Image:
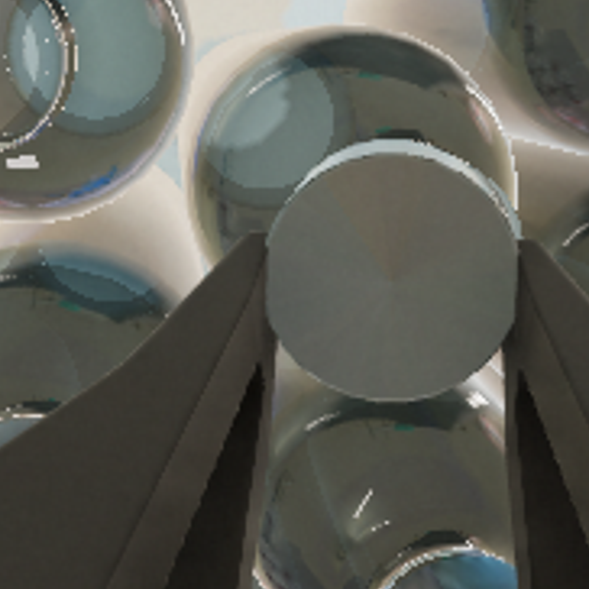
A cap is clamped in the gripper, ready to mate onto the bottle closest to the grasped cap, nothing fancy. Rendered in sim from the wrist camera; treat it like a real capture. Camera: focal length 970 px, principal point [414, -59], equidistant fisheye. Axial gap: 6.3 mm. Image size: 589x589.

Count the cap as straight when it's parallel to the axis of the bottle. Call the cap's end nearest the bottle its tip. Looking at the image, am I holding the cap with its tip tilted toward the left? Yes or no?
No
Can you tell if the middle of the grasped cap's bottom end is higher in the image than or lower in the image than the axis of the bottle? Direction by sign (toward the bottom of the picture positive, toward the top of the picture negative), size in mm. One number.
-2
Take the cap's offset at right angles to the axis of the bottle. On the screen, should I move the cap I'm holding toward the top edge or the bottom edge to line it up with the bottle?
bottom
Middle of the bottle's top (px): [435, 252]
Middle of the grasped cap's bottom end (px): [392, 251]
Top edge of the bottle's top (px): [435, 160]
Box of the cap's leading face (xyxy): [279, 139, 505, 357]
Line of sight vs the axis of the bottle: 20 degrees
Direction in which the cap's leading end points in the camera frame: [-0.02, 0.12, 0.99]
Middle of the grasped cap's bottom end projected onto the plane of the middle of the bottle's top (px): [380, 241]
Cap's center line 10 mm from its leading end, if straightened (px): [412, 269]
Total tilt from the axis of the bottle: 13 degrees
